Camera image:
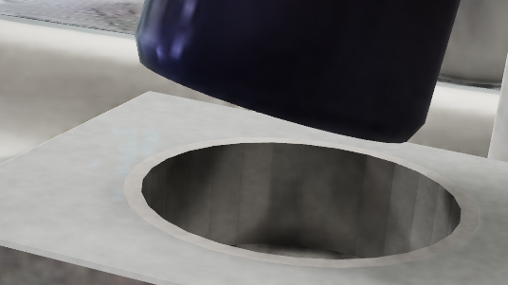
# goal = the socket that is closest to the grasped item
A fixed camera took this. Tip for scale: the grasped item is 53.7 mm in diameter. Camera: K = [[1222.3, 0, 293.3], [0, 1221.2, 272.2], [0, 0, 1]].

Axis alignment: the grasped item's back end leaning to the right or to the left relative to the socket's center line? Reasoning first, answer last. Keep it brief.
Bottom at (274, 98)
10 mm back along its center line: (290, 44)
If it were straight, that would be at (279, 43)
The difference has a component of 11.4 px to the right
At about 5.66 px/mm, that's 11.4 / 5.66 = 2.0 mm
Its back end leans asin(2.0 / 10) = 12° that way, so its bottom points to the left
So: right

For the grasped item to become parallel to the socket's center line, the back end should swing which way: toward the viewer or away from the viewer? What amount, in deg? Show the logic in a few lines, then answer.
Bottom at (274, 98)
10 mm back along its center line: (290, 44)
If it were straight, that would be at (279, 43)
The difference has a component of 2.2 px away from the viewer
At about 1.36 px/mm, that's 2.2 / 1.36 = 1.6 mm
Its back end leans asin(1.6 / 10) = 9° that way, so its bottom points toward the viewer
So: toward, 9 degrees

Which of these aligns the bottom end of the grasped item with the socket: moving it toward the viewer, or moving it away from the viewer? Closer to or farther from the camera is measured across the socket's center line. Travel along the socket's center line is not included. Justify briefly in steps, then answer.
Bottom at (274, 98), socket at (301, 194)
Gap along the axis ≈ 18.3 mm
Pushed straight in, it lands at (266, 193)
Its miss has a component of 2.6 px toward the viewer
Scale that way ≈ 1.89 px/mm
Offset = 2.6 / 1.89 = 1.4 mm
So: away
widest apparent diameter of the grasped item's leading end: 286 px
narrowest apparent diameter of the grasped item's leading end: 34 px
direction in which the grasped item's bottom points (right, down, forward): [-0.29, 0.93, 0.24]
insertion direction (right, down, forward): [-0.09, 0.91, 0.41]
